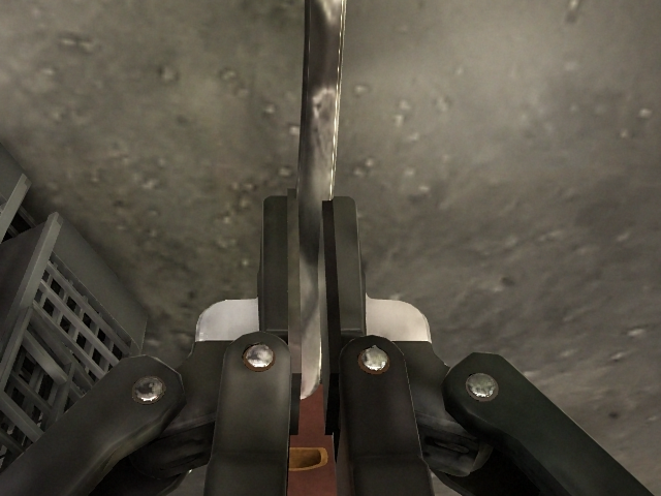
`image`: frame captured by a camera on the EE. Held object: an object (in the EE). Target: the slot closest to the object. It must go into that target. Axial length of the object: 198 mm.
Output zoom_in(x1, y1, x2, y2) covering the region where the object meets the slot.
zoom_in(190, 206, 480, 496)
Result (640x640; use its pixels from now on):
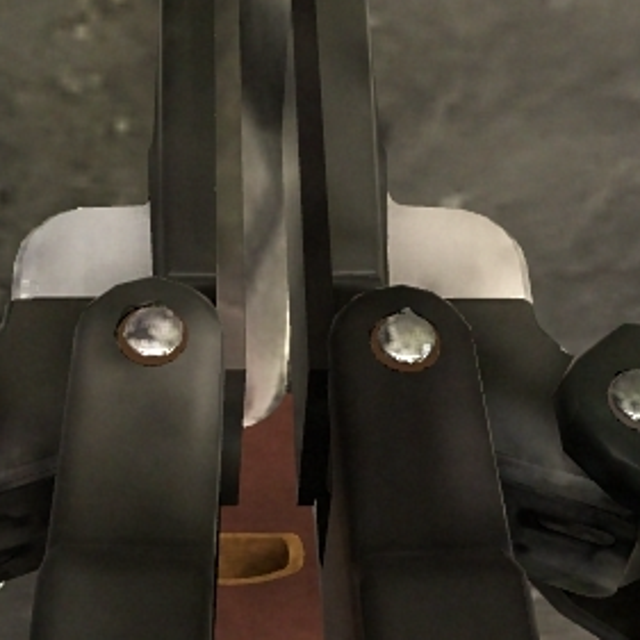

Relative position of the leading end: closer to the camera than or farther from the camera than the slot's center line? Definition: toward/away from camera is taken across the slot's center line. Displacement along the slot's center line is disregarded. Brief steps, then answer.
Leading end at (238, 421), slot at (229, 558)
Gap along the axis ≈ 29.7 mm
Pushed straight in, it lands at (230, 567)
Its miss has a component of 9.3 px closer to the camera
Scale that way ≈ 5.64 px/mm
Offset = 9.3 / 5.64 = 1.6 mm
=> closer

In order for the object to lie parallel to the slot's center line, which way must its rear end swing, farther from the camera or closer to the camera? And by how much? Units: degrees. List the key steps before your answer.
If it were straight, the object would be seen about 44° from end-on
It's seen about 31° from end-on
Its rear end leans 44 - 31 = 13° closer to the camera, so its leading end points farther from the camera
=> 13° farther

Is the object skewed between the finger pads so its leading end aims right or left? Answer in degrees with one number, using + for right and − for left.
-1

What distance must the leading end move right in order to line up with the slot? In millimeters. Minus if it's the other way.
-0.2

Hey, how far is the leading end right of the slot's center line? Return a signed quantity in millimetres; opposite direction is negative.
0.2

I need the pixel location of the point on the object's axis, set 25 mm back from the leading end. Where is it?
(245, 312)

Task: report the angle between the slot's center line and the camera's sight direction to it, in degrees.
39

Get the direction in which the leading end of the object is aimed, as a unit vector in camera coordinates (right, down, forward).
[-0.06, 0.67, 0.74]

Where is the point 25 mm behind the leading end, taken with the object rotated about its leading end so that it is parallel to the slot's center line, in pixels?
(246, 279)

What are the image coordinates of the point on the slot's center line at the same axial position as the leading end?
(237, 412)
